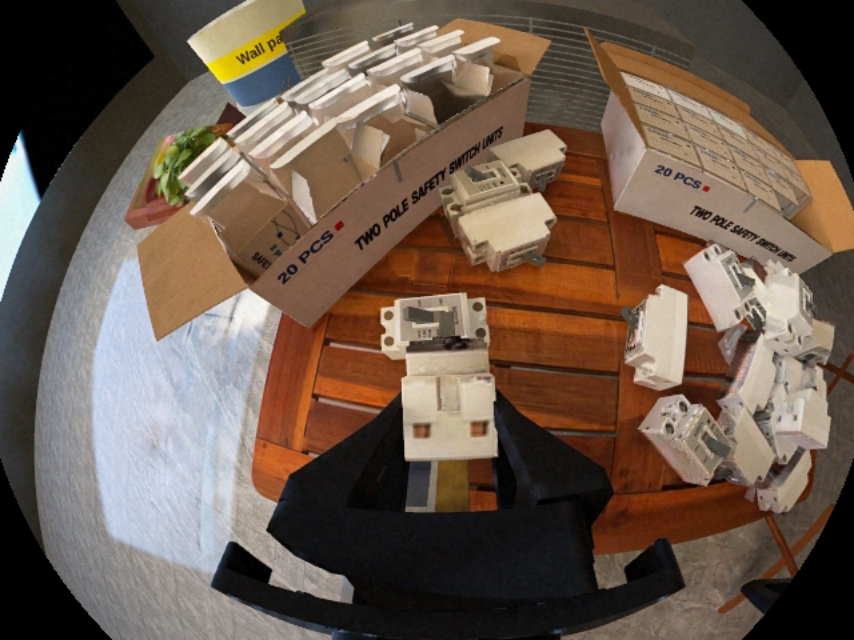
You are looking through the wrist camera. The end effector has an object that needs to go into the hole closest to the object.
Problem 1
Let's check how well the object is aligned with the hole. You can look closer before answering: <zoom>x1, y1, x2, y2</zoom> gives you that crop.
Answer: <zoom>250, 220, 570, 540</zoom>
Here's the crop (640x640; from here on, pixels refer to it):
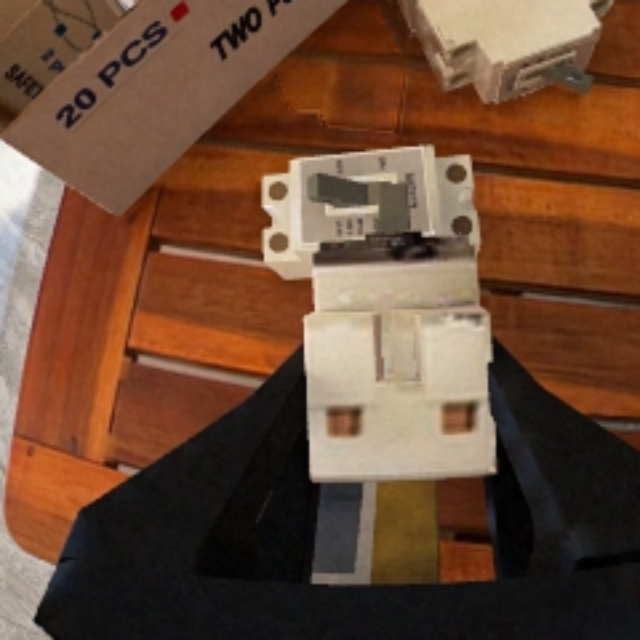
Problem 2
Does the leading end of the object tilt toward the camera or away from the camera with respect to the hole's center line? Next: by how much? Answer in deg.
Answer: 13 degrees toward
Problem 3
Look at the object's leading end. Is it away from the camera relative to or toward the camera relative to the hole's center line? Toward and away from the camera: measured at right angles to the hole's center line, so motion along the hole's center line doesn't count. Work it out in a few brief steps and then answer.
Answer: Leading end at (406, 429), hole at (303, 482)
Gap along the axis ≈ 20.8 mm
Pushed straight in, it lands at (408, 495)
Its miss has a component of 20.8 px toward the camera
Scale that way ≈ 1.92 px/mm
Offset = 20.8 / 1.92 = 10.8 mm
Answer: toward
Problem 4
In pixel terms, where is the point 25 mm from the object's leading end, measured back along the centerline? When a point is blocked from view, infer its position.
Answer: (401, 334)
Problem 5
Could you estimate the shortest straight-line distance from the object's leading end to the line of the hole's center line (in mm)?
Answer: 30.4
